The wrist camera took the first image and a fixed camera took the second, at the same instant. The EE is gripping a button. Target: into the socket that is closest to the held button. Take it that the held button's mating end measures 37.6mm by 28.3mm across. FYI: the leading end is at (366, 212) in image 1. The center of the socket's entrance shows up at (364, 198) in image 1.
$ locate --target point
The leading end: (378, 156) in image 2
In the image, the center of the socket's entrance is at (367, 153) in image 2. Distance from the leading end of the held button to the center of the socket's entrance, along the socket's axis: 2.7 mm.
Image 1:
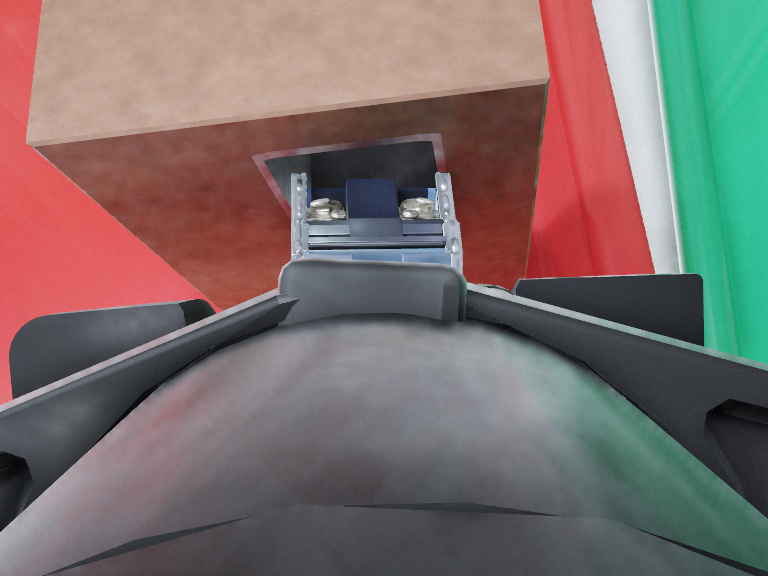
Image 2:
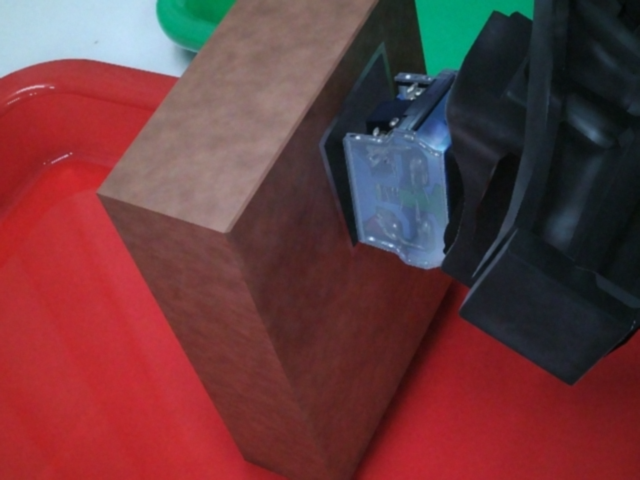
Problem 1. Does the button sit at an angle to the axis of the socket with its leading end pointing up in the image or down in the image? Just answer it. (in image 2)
down

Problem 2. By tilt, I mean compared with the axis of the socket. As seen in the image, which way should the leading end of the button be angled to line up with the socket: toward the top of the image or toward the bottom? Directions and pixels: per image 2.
top

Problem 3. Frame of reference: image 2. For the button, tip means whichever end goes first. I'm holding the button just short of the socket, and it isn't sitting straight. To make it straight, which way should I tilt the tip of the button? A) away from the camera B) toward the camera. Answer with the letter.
B

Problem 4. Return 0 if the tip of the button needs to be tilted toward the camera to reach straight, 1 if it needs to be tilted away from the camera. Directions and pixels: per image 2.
0

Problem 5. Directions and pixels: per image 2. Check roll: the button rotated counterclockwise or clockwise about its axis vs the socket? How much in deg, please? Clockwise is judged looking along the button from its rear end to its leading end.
13° clockwise

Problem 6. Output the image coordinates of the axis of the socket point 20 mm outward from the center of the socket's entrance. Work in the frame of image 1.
(369, 295)

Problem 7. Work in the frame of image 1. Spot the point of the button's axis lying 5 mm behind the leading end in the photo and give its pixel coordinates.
(367, 235)

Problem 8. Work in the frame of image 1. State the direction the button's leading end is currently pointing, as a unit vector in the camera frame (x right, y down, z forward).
[-0.06, -0.92, 0.39]

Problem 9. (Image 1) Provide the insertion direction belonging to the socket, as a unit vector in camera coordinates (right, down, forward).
[-0.05, -0.94, 0.33]

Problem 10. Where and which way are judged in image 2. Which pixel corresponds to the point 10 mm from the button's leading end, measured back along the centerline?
(416, 165)

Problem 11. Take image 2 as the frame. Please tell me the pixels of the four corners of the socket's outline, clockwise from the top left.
(381, 50), (404, 160), (353, 249), (323, 144)

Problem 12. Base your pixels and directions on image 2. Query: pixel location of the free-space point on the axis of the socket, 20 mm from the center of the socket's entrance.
(445, 173)

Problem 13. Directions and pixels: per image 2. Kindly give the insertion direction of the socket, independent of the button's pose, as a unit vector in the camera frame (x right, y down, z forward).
[-0.87, -0.27, 0.41]

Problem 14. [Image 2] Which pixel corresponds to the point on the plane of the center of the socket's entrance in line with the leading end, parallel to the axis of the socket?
(367, 154)

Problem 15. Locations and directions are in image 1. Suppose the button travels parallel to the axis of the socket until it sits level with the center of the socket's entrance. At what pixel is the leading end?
(365, 199)
